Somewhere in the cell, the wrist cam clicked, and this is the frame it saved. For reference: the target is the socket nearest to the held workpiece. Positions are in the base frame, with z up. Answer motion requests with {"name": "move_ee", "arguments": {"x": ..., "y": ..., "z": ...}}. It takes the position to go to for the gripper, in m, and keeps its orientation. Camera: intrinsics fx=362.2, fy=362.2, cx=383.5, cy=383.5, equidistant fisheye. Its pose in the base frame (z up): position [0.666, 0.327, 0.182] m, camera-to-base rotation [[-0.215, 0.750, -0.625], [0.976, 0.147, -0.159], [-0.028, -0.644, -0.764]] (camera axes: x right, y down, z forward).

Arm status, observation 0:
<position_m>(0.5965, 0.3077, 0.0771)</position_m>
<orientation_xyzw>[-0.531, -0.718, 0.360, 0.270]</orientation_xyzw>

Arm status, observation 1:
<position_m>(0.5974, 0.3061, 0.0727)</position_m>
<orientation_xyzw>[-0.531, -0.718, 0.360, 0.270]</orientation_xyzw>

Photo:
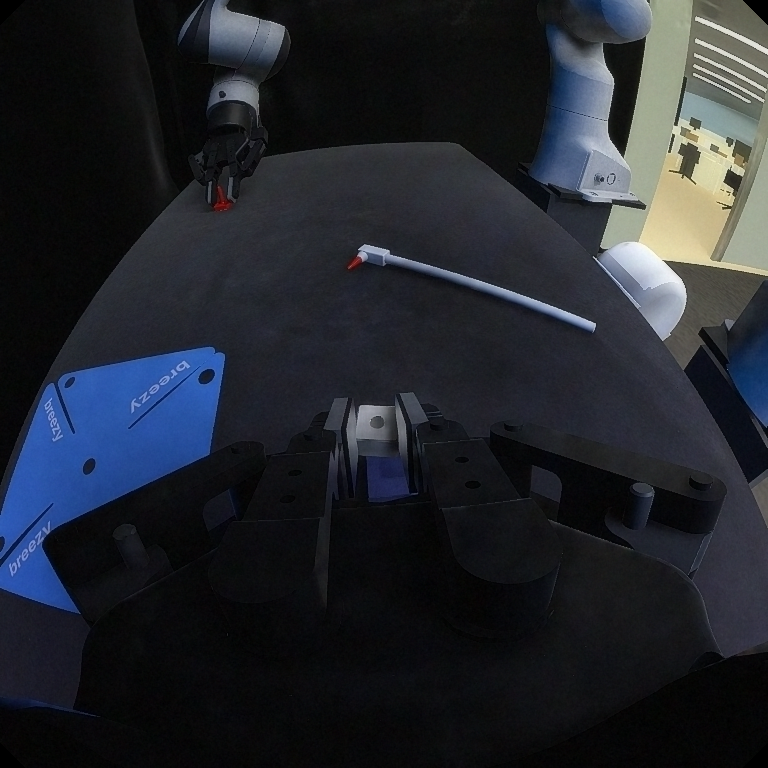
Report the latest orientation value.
[-0.531, -0.718, 0.360, 0.270]

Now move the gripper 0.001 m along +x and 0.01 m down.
{"name": "move_ee", "arguments": {"x": 0.5984, "y": 0.3061, "z": 0.0627}}

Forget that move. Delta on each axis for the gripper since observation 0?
(0.0009, -0.0016, -0.0044)
